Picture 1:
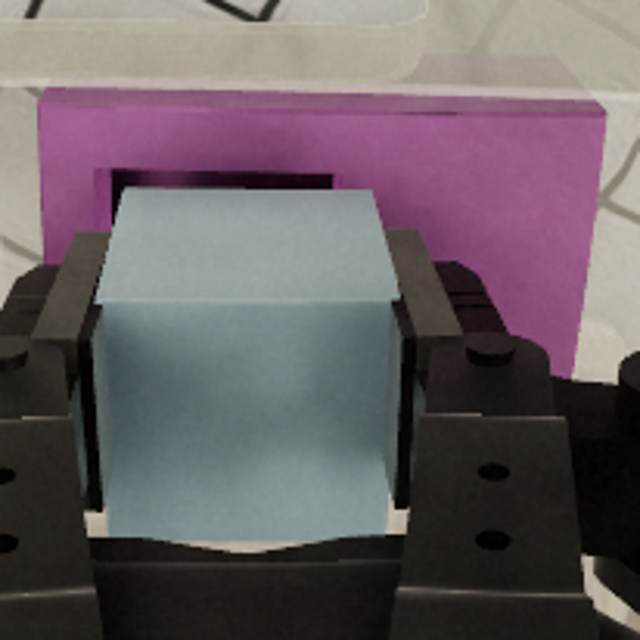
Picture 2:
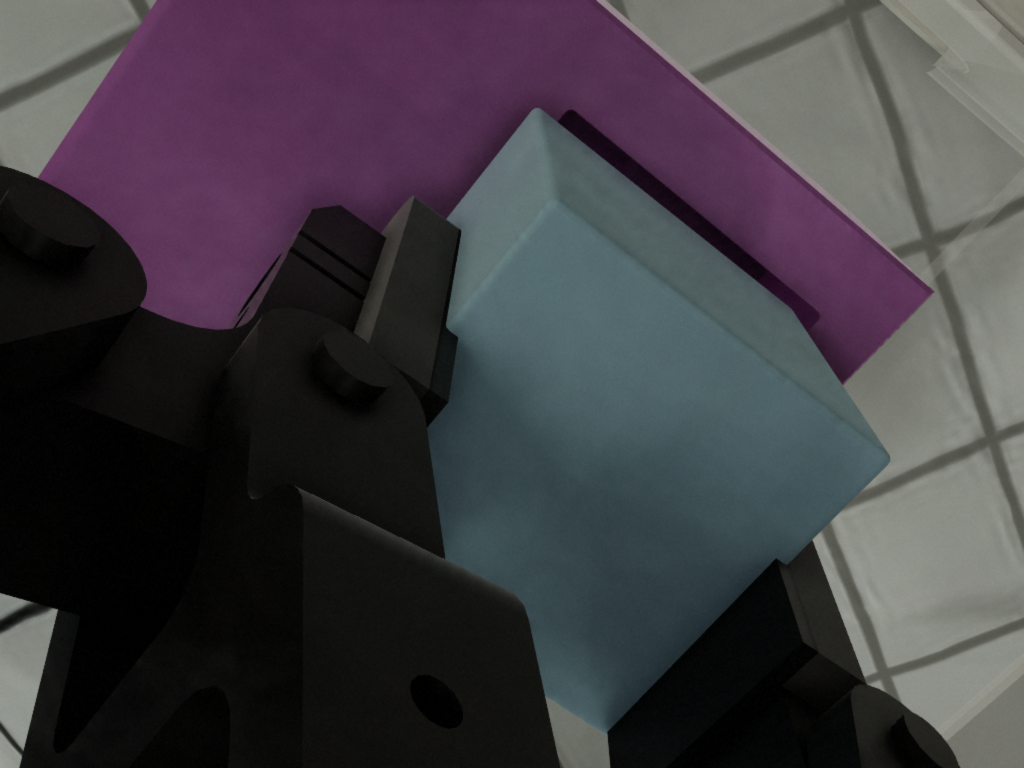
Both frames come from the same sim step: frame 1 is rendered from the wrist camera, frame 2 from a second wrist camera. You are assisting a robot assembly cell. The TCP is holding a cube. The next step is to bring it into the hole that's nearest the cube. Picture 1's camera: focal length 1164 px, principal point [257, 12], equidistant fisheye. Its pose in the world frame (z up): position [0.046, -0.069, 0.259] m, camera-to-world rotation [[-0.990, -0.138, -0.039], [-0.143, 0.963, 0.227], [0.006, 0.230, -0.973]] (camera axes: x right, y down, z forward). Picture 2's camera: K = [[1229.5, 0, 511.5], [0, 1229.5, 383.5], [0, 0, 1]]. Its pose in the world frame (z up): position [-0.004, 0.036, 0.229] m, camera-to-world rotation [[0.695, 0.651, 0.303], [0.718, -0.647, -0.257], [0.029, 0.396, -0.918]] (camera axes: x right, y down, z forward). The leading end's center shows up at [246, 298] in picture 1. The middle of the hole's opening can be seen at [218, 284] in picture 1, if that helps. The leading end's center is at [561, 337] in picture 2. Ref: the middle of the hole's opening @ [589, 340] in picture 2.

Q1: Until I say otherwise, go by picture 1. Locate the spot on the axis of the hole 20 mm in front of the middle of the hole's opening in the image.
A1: [214, 351]
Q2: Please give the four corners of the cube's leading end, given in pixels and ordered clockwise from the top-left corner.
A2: [122, 186], [372, 187], [361, 399], [130, 398]
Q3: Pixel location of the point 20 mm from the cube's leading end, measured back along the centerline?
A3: [247, 368]
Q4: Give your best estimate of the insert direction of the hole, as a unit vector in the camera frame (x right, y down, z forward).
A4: [-0.01, -0.23, 0.97]
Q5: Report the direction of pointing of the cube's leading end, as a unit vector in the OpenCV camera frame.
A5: [-0.01, -0.22, 0.97]
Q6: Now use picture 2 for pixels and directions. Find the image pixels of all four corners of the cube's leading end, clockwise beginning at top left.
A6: [535, 103], [794, 310], [583, 538], [330, 364]
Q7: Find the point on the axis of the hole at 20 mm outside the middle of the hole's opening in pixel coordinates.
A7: [608, 416]
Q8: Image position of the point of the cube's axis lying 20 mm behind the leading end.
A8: [573, 416]
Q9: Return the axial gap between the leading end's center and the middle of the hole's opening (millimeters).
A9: 5
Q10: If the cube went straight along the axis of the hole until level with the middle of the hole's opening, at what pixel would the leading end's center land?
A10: [558, 320]
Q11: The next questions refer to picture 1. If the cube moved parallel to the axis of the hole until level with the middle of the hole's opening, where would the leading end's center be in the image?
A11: [246, 283]
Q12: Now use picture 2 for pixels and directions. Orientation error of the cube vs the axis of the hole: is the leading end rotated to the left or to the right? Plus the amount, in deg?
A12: 1 degree right
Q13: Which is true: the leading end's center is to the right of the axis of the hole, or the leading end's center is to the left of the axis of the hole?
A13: Left
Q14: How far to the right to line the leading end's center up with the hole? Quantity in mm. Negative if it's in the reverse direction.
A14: +3
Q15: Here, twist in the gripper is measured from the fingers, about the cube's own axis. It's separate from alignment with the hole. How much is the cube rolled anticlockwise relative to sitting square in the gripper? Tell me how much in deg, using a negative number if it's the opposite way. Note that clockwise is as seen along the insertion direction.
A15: -1
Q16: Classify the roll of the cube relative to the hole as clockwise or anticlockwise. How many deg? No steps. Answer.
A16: 1 degree anticlockwise
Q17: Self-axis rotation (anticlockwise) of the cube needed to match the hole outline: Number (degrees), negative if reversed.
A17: -1
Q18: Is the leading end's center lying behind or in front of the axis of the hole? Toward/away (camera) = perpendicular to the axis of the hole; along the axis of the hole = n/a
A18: In front
